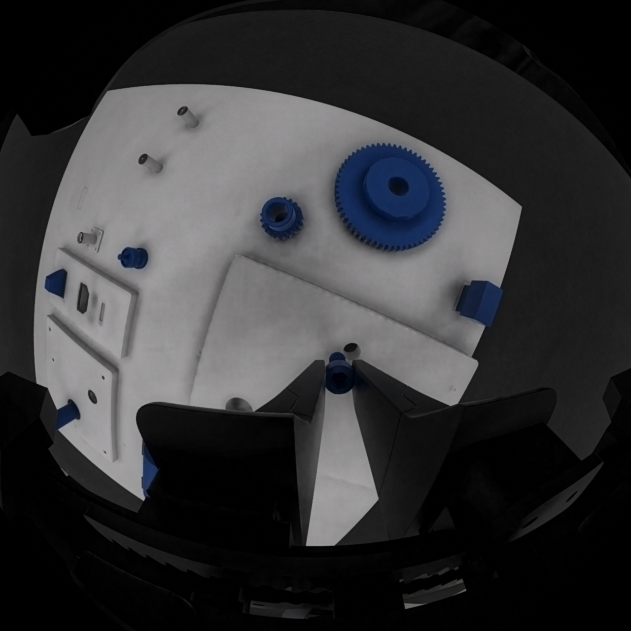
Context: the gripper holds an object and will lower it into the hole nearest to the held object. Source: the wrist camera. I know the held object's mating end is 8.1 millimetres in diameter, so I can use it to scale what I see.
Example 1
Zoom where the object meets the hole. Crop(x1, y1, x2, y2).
crop(290, 320, 390, 420)
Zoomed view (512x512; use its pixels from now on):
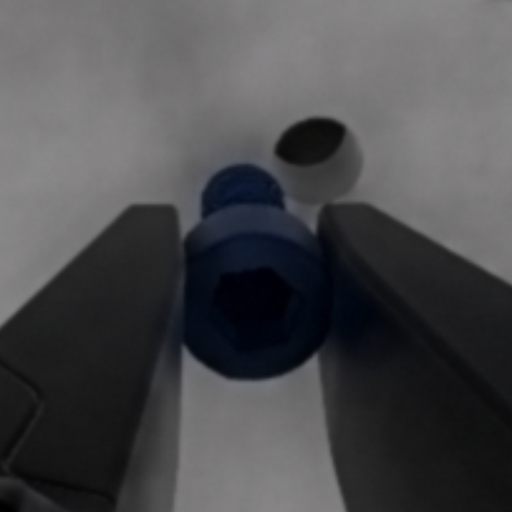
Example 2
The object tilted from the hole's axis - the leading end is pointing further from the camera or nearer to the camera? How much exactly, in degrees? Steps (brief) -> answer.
Leading end at [241, 202]
20 mm back along its center line: [250, 273]
If it were straight, that would be at [250, 273]
The difference has a component of 0.1 px nearer to the camera
At about 11.1 px/mm, that's 0.1 / 11.1 = 0.0 mm
Its tail end leans asin(0.0 / 20) = 0° that way
Answer: 0 deg
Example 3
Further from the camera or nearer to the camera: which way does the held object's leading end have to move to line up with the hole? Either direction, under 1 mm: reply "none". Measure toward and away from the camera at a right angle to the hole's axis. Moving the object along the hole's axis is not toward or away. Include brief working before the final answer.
Leading end at [241, 202], hole at [317, 161]
Gap along the axis ≈ 2.8 mm
Pushed straight in, it lands at [240, 193]
Its miss has a component of 12.8 px further from the camera
Scale that way ≈ 9.51 px/mm
Offset = 12.8 / 9.51 = 1.3 mm
Answer: nearer
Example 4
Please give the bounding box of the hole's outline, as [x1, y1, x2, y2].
[272, 118, 361, 204]
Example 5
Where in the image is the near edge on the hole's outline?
[307, 119]
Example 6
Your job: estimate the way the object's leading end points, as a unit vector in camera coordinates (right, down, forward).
[0.04, -0.13, 0.99]
